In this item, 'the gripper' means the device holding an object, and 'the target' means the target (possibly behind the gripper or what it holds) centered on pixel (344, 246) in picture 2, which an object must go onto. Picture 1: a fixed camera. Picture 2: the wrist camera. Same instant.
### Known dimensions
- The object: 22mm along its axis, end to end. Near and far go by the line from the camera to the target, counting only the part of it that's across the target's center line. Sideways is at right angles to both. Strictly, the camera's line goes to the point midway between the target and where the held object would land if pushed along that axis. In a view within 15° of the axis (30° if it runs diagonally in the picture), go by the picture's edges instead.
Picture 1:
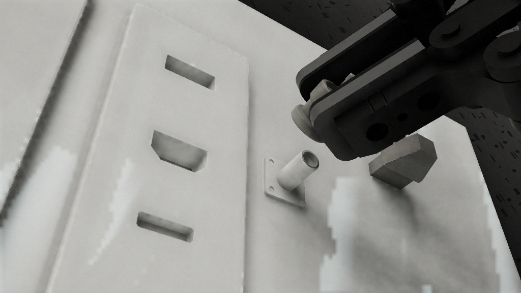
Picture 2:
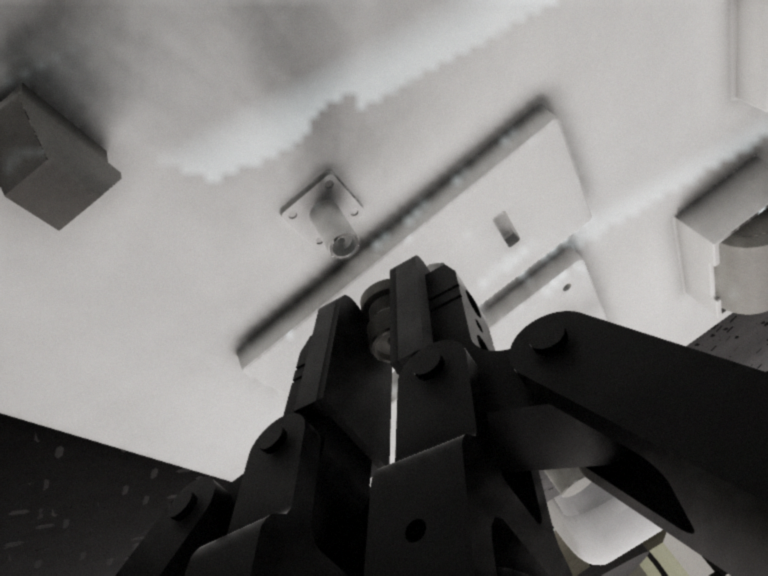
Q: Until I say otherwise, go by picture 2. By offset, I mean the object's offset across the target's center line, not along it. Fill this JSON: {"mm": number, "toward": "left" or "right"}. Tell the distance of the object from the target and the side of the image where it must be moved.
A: {"mm": 2.6, "toward": "left"}
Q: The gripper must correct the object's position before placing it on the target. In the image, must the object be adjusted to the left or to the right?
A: To the left
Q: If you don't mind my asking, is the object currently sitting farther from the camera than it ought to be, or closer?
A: farther
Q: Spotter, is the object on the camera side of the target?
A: No
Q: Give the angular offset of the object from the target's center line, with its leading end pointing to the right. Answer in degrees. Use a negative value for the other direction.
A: +15
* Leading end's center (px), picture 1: (307, 127)
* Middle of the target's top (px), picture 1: (310, 159)
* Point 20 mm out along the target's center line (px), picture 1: (347, 126)
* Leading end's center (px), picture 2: (389, 298)
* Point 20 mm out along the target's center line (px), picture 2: (375, 297)
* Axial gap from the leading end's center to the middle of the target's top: 13.2 mm
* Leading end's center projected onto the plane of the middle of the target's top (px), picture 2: (369, 266)
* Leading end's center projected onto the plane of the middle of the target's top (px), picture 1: (284, 149)
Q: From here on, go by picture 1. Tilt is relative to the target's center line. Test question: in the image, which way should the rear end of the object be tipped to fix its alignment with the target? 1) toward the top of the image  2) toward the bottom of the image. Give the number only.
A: 2
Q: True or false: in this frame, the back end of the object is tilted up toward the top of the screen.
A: True
